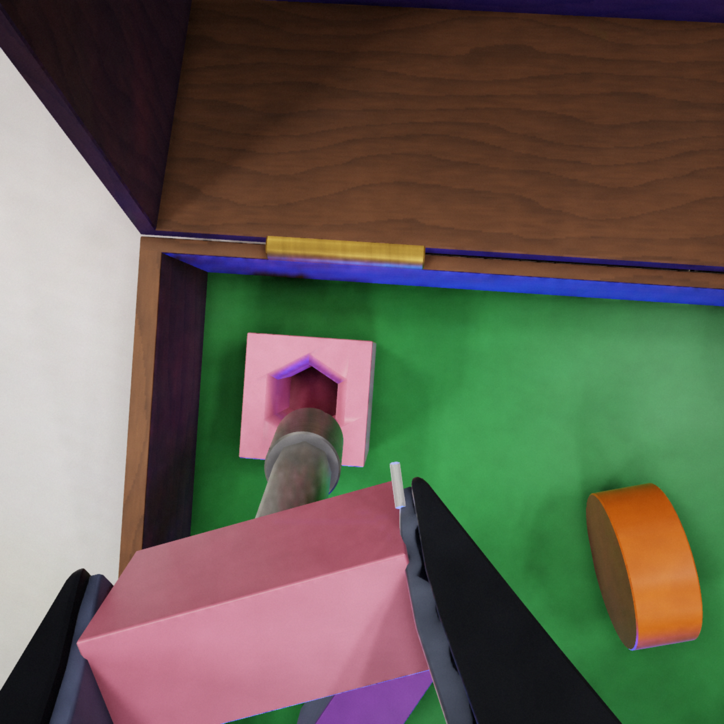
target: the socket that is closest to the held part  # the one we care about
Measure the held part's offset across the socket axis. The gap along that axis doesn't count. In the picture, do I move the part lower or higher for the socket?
Move it higher in the picture.
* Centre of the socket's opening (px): [305, 399]
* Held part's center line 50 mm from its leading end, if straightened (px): [252, 496]
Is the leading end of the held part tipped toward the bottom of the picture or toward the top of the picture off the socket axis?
Up
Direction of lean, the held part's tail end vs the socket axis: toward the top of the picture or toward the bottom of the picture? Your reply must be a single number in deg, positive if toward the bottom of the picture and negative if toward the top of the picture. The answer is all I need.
11.0
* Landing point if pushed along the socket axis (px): [326, 423]
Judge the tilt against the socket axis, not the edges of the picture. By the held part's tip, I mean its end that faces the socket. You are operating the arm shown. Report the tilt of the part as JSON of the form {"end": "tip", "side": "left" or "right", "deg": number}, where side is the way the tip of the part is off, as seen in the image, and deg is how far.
{"end": "tip", "side": "left", "deg": 2.4}
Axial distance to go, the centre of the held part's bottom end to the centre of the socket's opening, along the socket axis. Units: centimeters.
Unclear when looking along the axis: probably 2.1 to 3.8 cm. A look from the side would help.
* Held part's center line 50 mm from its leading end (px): [274, 588]
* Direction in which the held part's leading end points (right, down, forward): [0.00, -0.20, 0.98]
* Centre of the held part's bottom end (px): [309, 440]
